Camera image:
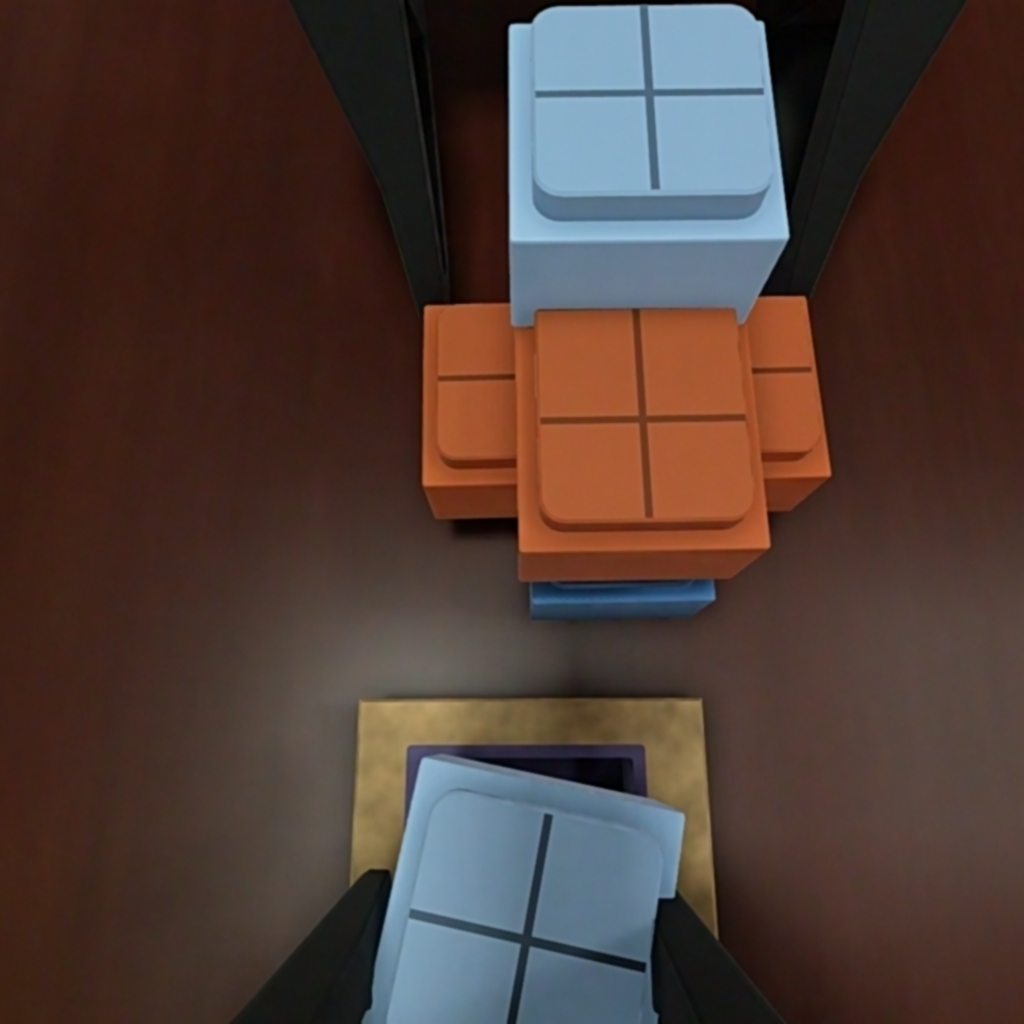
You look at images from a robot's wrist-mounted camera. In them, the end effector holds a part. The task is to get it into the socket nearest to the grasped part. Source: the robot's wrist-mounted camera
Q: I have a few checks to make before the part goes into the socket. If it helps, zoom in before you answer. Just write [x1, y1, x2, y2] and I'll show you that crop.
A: [350, 644, 730, 1024]
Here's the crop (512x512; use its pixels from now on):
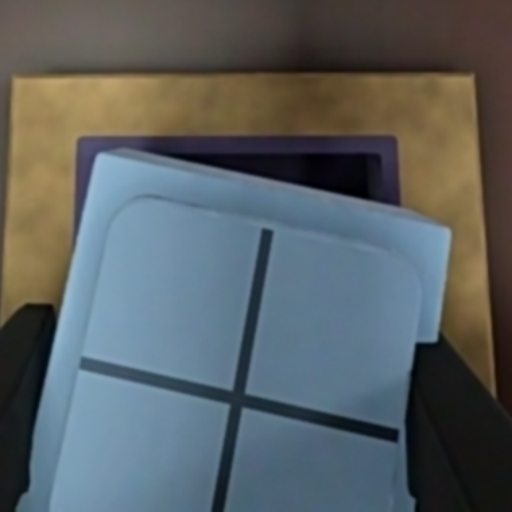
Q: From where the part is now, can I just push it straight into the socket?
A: Not yet. Turn the part 12° counterclockwise, as seen from its tail end. Then guide it straight in.
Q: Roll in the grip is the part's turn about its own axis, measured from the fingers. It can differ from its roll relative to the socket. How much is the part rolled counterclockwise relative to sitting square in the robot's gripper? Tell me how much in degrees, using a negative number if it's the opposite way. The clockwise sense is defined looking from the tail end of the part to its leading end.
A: -11
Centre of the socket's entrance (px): (238, 309)
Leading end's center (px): (237, 339)
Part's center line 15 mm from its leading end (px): (237, 373)
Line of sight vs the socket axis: 9°
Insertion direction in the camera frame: [0.01, 0.28, 0.96]
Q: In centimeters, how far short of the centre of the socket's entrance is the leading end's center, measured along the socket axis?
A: Can't tell exactly from nearly end-on: roughly 1.20 to 2.60 cm. A side view would settle it.
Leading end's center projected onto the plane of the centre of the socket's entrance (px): (236, 310)
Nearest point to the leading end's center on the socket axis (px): (239, 338)
